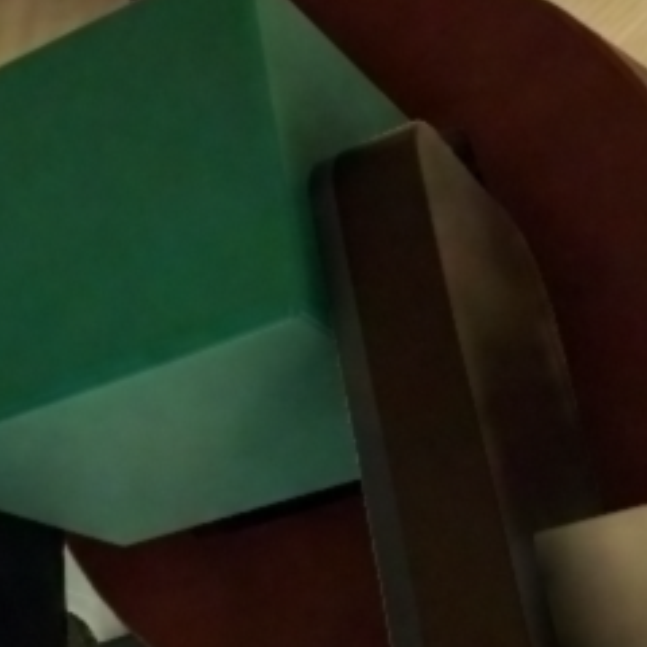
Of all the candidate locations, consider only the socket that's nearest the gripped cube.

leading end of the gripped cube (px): (277, 351)
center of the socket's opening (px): (322, 342)
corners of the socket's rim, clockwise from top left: (119, 266), (463, 120), (564, 433), (195, 543)
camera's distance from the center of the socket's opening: 12.4 cm
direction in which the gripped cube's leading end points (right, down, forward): [0.52, 0.28, 0.80]
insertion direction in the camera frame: [0.51, 0.01, 0.86]
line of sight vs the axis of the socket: 25.4 degrees
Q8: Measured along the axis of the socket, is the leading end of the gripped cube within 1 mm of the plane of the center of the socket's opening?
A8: no
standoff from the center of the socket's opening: 8.6 mm
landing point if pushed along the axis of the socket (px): (323, 351)
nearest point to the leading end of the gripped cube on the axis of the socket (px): (276, 342)
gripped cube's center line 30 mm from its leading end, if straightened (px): (57, 351)
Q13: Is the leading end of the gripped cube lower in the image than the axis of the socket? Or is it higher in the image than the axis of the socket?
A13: lower
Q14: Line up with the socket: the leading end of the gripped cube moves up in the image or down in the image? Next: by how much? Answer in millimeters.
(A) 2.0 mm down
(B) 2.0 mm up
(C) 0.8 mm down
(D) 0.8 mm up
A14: D
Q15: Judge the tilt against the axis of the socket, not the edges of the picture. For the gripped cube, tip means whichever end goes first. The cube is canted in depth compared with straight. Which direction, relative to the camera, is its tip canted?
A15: Toward the camera
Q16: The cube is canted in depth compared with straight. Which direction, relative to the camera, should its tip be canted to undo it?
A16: Away from the camera
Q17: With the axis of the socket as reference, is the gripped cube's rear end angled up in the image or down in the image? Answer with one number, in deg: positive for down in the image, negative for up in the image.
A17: -15.7
